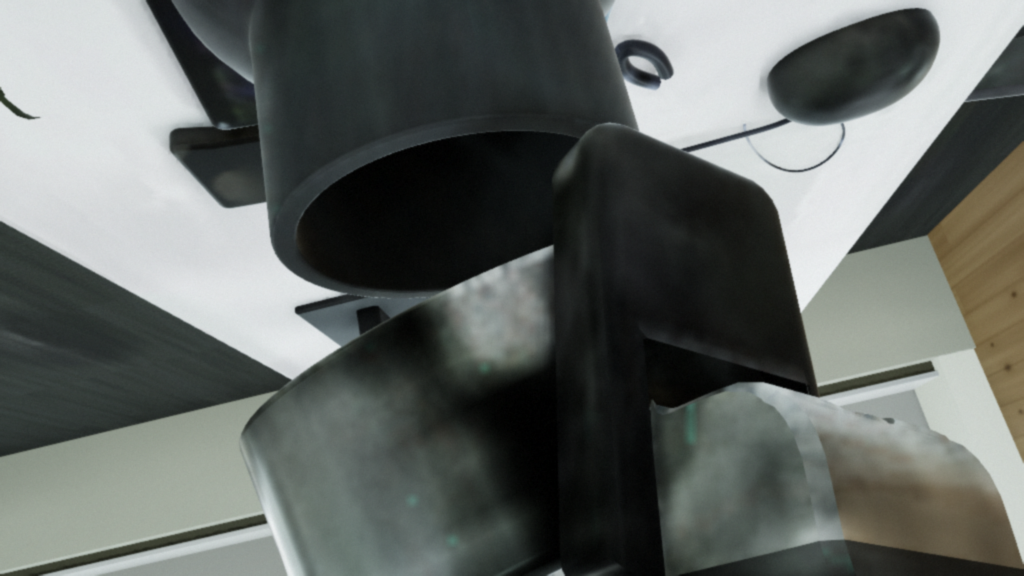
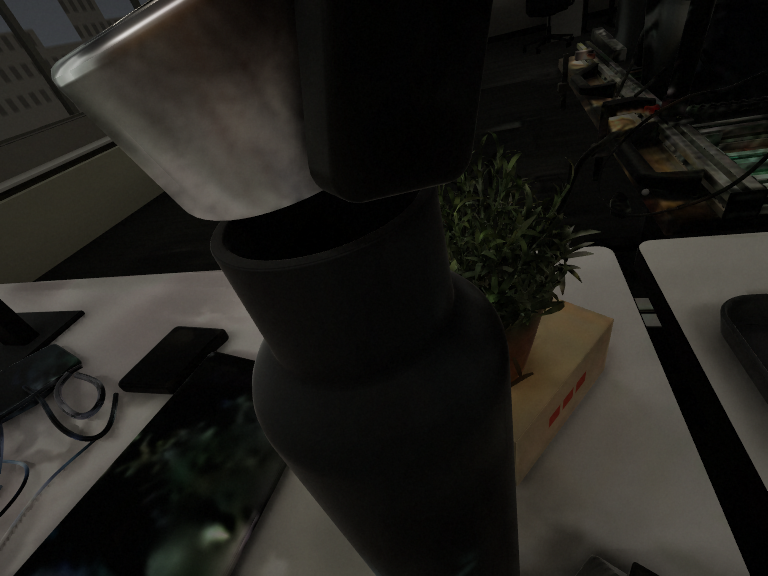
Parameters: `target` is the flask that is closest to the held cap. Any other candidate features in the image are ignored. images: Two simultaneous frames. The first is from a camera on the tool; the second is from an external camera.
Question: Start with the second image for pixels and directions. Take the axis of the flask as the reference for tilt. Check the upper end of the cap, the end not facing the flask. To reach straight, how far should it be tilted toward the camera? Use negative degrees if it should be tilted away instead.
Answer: -9°
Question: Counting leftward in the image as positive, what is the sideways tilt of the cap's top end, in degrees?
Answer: 12°
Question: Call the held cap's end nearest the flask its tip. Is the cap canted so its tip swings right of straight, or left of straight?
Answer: Right
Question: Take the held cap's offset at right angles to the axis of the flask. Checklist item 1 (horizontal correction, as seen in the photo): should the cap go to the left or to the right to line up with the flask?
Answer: Left
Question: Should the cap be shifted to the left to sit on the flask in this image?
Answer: Yes
